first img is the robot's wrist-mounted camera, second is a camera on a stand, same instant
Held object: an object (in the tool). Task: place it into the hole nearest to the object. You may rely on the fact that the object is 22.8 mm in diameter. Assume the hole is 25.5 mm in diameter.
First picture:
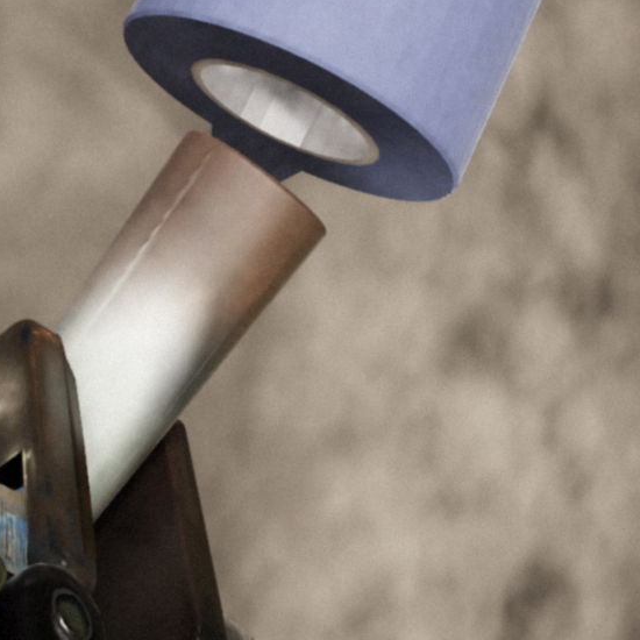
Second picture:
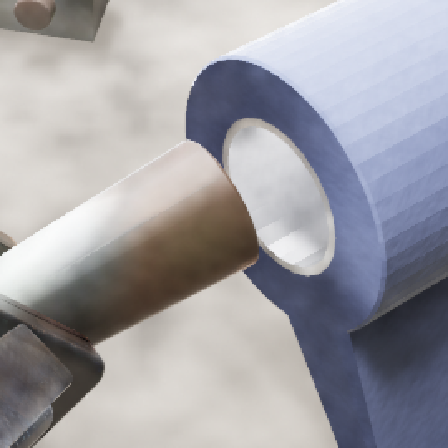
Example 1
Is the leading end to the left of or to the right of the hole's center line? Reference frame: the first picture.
Right
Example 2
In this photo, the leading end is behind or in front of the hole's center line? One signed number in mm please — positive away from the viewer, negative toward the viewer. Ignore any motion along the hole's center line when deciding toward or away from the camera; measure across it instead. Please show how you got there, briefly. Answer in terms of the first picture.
The first picture: leading end at (258,179), hole at (283,113)
The second picture: leading end at (220,201), hole at (276,197)
Let g be the gap along the axis, d the offset away from the first picture's camera, and s the offset to the right in the first picture
s ≈ 0.9 mm
In the first picture it looks 9.3 mm out along the axis: 0.96 g + 0.28 d = 9.3
In the second picture it looks -3.7 mm across the axis (down is positive): 0.95 d + 0.32 s = -3.7
Solving: g = 10.9 mm, d = -4.2 mm
So: -4.2
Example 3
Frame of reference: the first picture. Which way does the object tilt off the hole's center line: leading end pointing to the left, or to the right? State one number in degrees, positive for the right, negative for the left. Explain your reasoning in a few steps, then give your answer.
Leading end at (258,179)
30 mm back along its center line: (118,365)
If it were straight, that would be at (154,389)
The difference has a component of 42.3 px to the left
At about 7.92 px/mm, that's 42.3 / 7.92 = 5.3 mm
Its back end leans asin(5.3 / 30) = 10° that way, so its leading end points to the right
So: 10
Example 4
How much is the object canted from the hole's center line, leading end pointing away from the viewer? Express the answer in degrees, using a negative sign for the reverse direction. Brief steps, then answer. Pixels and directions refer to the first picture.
If it were straight, the object would be seen about 77° from end-on
It's seen about 83° from end-on
Its back end leans 83 - 77 = 6° away from the viewer, so its leading end points toward the viewer
So: -6
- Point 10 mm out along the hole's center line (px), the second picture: (230,222)
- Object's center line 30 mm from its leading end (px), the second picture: (62,291)
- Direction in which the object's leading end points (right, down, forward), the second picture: [0.85, -0.46, 0.25]
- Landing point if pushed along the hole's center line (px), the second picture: (272,174)
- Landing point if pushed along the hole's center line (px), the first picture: (293,108)
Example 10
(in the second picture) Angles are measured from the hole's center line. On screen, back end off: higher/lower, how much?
Lower, 2°
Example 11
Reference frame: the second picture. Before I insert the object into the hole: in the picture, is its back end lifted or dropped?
Dropped
